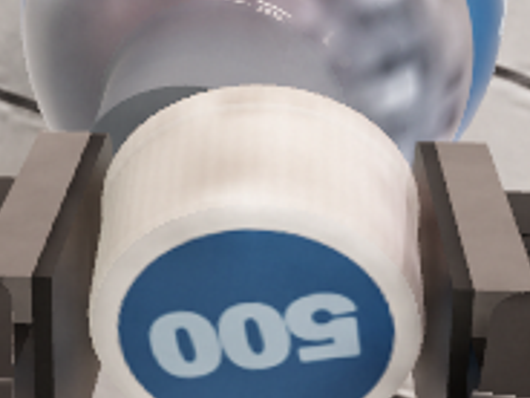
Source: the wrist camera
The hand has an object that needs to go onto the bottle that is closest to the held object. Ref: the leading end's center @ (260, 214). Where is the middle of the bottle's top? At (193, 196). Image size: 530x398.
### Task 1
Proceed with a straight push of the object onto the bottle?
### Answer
Not yet. Swing the object's tail end 9° left and 8° towards the camera, pivoting on its leading end. Move the object 6.9 mm left and 3.8 mm away from the camera. Then push it straight on.
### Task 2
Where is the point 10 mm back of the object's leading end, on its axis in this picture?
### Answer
(257, 283)
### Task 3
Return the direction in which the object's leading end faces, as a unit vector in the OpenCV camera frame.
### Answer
[0.04, -0.56, 0.82]
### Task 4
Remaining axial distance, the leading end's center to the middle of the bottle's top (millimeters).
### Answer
6.1 mm
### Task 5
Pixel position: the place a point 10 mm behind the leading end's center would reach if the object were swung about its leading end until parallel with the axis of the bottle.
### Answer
(245, 267)
